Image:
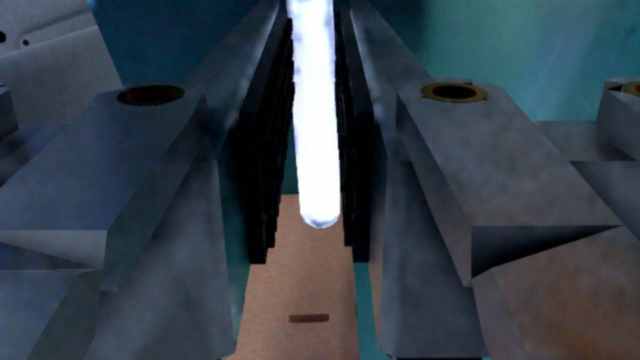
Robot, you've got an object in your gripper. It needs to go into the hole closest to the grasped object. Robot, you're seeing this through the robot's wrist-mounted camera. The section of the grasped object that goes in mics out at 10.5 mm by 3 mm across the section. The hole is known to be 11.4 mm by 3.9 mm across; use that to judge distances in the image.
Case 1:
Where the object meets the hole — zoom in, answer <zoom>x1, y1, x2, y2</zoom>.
<zoom>170, 30, 500, 360</zoom>
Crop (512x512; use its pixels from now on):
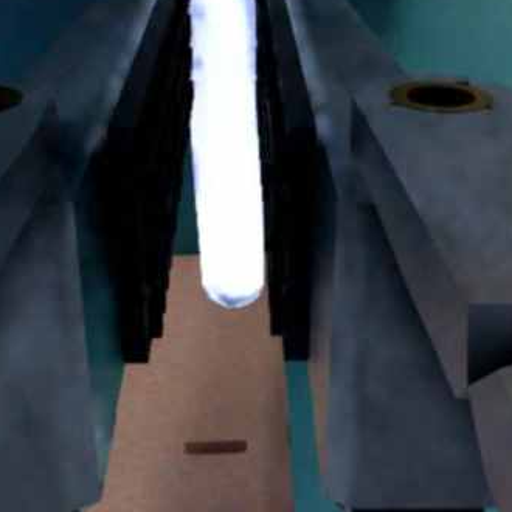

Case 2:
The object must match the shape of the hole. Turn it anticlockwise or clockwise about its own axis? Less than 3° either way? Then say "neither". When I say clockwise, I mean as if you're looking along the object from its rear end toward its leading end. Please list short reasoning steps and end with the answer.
Across its leading end, its midline runs from (212, 304) to (256, 302)
Matched to the hole, that would run from (212, 303) to (256, 302)
So it's rolled about 1° anticlockwise
So: neither

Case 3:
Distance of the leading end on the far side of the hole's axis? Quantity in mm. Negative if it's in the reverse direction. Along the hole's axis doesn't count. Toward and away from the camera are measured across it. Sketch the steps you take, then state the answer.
Leading end at (234, 303), hole at (215, 447)
Gap along the axis ≈ 27.5 mm
Pushed straight in, it lands at (241, 438)
Its miss has a component of 7.0 px further from the camera
Scale that way ≈ 3.24 px/mm
Offset = 7.0 / 3.24 = 2.2 mm
So: 2.2

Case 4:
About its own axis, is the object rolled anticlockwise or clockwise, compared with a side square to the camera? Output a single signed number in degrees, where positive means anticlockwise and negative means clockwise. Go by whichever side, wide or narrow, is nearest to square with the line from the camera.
-1

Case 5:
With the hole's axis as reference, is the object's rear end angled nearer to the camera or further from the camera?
Nearer

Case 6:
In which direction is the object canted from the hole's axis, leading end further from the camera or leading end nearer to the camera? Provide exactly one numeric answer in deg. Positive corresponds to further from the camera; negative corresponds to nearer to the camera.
9
